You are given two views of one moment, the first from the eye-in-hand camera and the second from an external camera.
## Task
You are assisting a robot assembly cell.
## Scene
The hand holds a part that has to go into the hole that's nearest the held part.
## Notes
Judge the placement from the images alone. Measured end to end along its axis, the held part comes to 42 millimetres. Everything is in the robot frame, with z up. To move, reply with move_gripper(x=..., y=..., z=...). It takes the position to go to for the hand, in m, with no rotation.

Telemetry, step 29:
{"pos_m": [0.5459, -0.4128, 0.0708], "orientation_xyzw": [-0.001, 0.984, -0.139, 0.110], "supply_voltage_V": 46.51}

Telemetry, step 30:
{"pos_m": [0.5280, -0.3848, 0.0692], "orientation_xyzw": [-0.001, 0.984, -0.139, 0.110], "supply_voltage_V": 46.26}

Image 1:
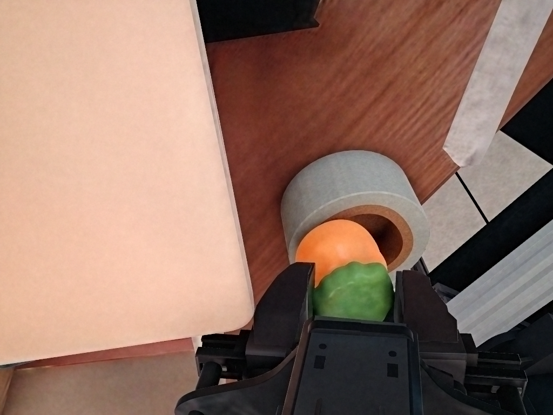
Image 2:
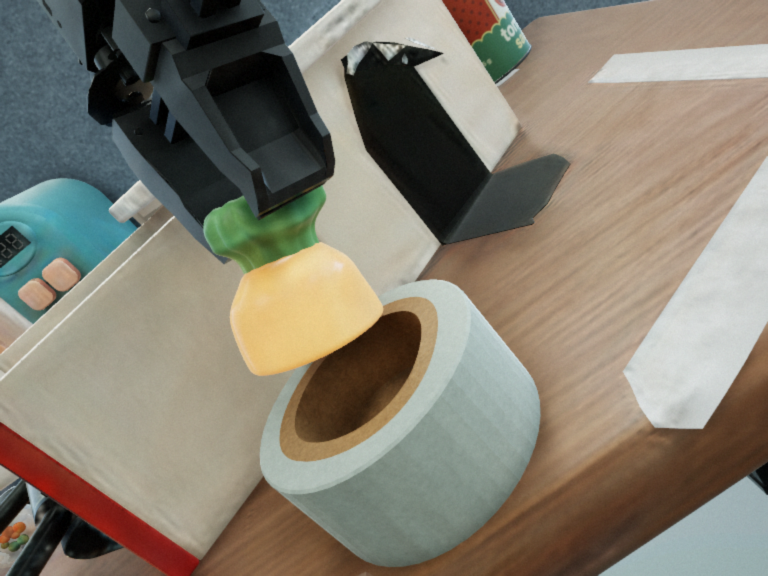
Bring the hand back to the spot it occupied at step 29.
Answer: move_gripper(x=0.5459, y=-0.4128, z=0.0708)
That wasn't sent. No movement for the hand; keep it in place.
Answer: move_gripper(x=0.5280, y=-0.3848, z=0.0692)
